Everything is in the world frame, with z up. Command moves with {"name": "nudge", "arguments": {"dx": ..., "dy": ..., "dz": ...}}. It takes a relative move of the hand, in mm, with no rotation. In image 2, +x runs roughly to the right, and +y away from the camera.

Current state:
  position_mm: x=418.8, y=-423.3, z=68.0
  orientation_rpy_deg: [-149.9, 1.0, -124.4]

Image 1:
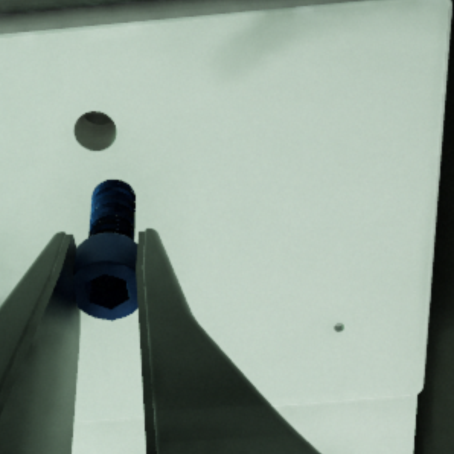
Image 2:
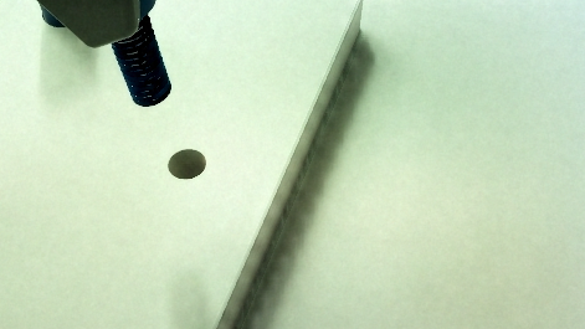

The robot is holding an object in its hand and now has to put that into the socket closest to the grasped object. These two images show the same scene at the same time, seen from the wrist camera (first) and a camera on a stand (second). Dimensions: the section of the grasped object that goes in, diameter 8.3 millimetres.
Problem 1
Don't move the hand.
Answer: {"name": "nudge", "arguments": {"dx": 0.0, "dy": 0.0, "dz": 0.0}}
